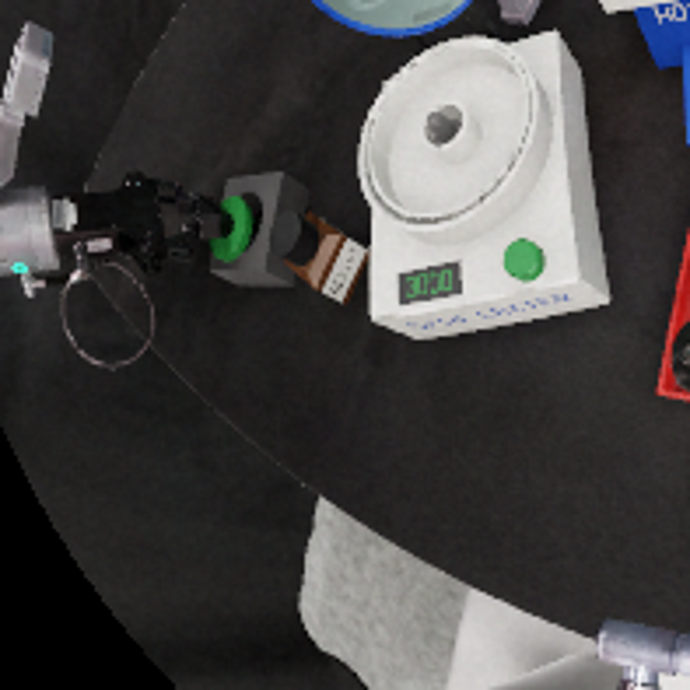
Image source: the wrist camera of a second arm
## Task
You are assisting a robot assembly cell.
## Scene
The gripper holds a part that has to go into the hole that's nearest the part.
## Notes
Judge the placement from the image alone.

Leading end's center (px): [233, 230]
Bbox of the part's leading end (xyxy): [215, 199, 252, 261]
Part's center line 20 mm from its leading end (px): [217, 220]
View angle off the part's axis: 55 degrees
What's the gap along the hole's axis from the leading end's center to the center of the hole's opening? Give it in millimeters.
Hard to tell at this size: about 0 to 55 mm. A closer look would help.
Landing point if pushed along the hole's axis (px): [237, 232]
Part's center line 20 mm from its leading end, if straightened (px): [217, 220]
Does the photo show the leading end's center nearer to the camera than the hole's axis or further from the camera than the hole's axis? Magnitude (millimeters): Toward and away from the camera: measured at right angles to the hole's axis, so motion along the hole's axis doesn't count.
Can't tell exactly from this view: probably between 2.0 mm nearer and 21.0 mm further. I'd look again from closer, or from another side.
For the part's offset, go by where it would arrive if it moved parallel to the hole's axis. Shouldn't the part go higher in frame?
Yes
